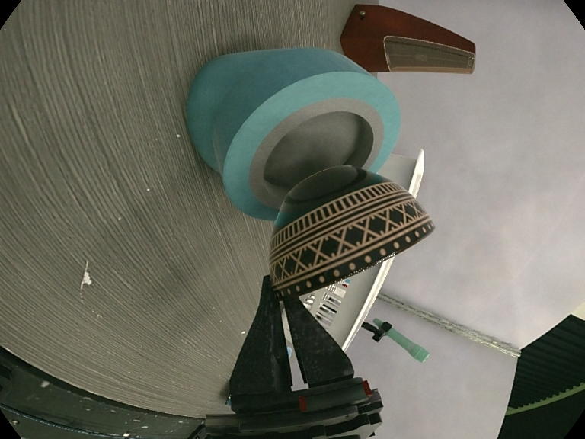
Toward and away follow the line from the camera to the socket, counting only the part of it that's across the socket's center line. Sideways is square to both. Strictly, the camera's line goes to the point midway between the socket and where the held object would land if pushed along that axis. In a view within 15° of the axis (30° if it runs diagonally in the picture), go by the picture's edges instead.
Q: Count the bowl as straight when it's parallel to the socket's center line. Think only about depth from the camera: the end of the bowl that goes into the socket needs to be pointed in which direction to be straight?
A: Away from the camera
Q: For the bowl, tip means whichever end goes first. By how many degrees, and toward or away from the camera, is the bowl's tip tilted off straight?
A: 14 degrees, toward the camera.
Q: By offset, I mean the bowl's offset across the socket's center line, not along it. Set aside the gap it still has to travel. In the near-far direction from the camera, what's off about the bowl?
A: It's too far from the camera.
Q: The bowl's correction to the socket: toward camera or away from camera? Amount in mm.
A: Toward camera, 10.0 mm.
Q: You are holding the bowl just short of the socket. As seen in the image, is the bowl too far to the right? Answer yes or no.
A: No
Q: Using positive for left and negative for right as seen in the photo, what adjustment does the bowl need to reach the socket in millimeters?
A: -9.4 mm
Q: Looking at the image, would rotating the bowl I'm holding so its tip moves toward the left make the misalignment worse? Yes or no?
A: No
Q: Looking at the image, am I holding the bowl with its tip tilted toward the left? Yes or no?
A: No
